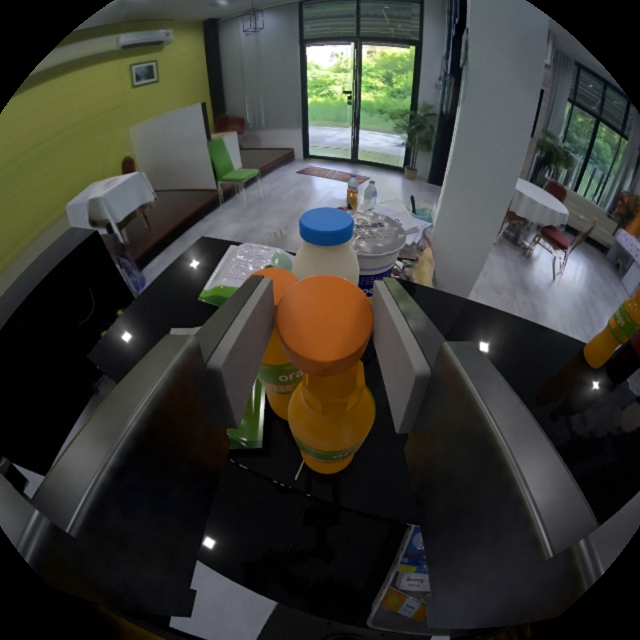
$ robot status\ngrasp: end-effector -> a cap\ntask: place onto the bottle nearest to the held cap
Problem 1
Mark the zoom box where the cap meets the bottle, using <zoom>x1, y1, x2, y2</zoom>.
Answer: <zoom>210, 230, 410, 430</zoom>
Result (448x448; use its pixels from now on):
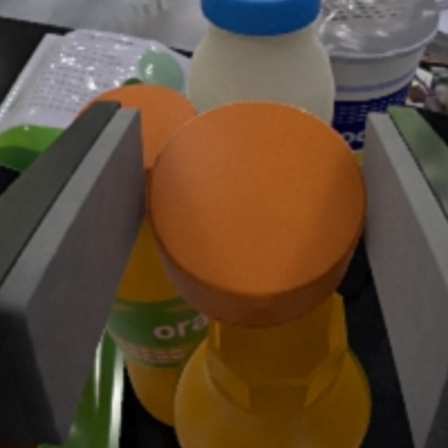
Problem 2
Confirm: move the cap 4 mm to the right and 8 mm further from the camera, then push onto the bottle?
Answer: No. That move goes the wrong way. Swing the cap's back end 14° further from the camera, pivoting on its bottom. Shift the cap 4 mm to the right and 8 mm nearer to the camera. Then slide it straight on.
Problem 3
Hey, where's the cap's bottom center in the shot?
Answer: (255, 236)
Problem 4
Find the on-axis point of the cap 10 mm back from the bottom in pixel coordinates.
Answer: (256, 211)
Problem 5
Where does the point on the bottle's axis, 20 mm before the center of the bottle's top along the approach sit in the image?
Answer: (281, 260)
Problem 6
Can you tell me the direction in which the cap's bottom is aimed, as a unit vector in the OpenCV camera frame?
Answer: [0.00, 0.44, 0.90]
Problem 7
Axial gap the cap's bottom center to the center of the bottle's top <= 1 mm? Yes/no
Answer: No
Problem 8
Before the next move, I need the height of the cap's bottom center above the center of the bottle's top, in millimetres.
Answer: 16 mm
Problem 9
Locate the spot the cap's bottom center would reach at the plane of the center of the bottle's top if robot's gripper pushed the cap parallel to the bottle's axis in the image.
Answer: (255, 285)
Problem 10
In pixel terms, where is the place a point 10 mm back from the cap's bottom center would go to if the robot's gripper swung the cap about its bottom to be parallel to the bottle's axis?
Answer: (255, 197)
